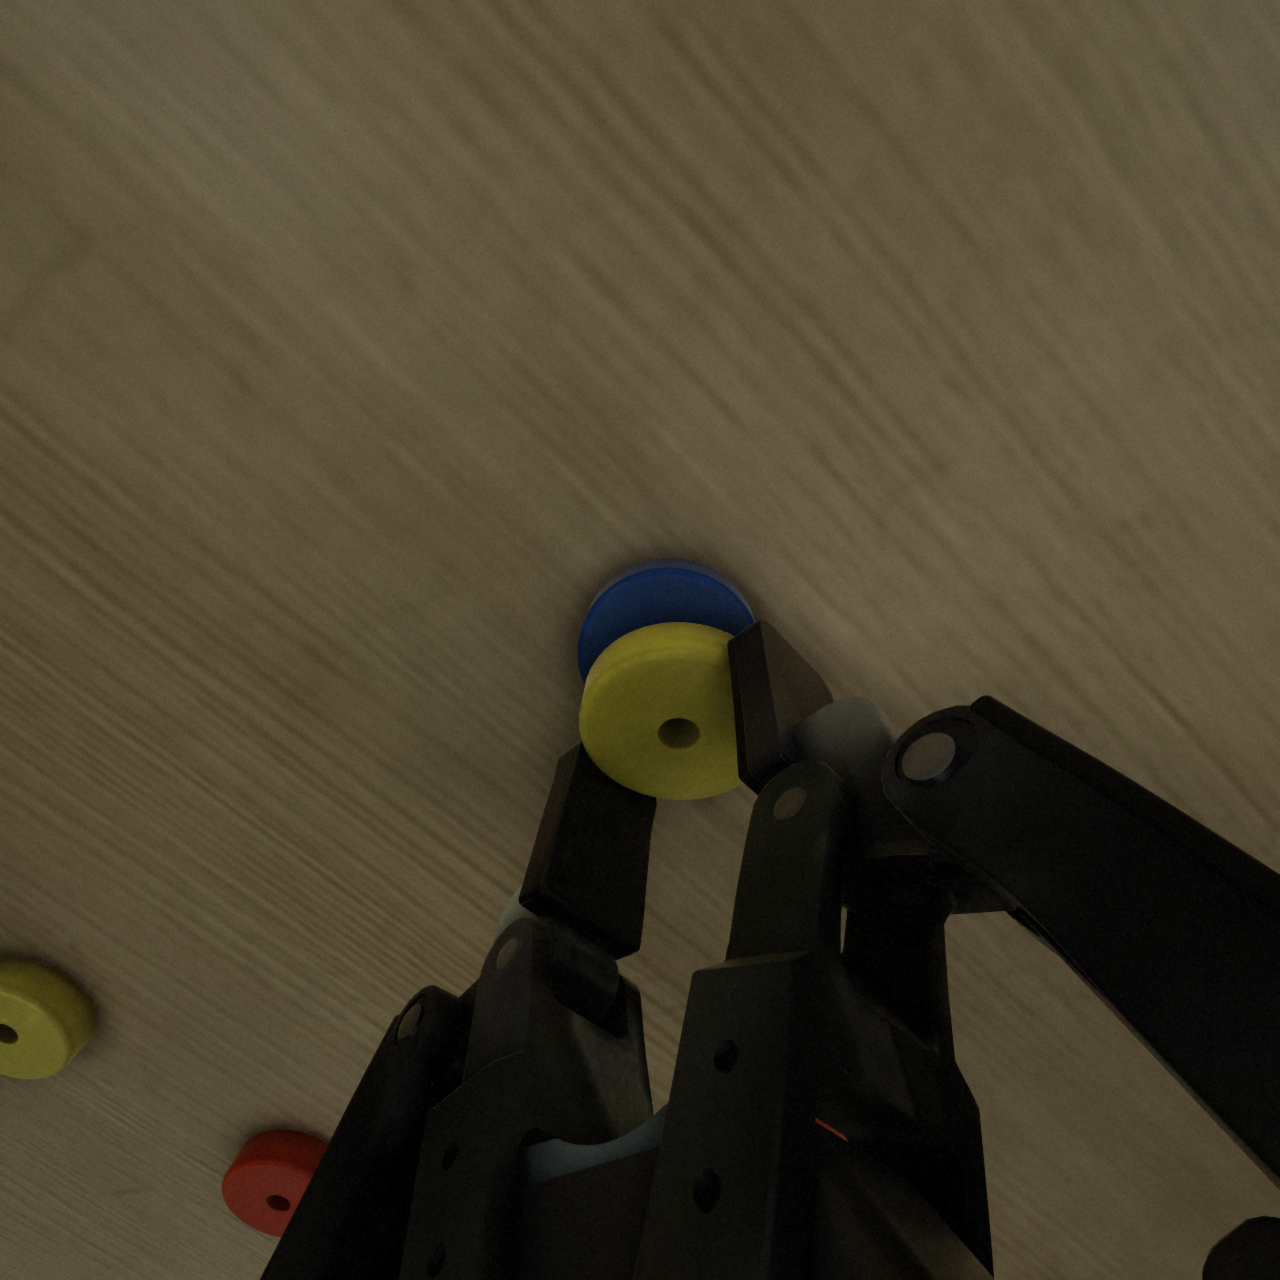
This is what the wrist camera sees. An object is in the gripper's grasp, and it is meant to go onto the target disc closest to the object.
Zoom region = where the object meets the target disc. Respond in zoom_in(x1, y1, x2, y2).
zoom_in(460, 500, 870, 910)
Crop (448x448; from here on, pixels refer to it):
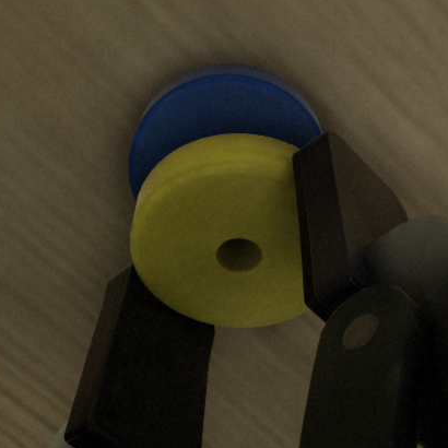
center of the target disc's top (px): (227, 173)
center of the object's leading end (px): (239, 216)
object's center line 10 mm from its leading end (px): (238, 254)
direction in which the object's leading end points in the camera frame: [0.06, -0.58, 0.82]
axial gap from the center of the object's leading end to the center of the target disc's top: 6.7 mm
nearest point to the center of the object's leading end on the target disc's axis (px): (226, 188)
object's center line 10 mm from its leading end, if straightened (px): (238, 241)
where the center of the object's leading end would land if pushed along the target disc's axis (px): (239, 201)
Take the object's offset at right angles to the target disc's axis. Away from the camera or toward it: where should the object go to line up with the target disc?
Toward it
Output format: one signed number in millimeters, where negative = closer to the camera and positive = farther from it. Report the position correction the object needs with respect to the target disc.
-5.3
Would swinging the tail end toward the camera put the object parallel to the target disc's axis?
yes
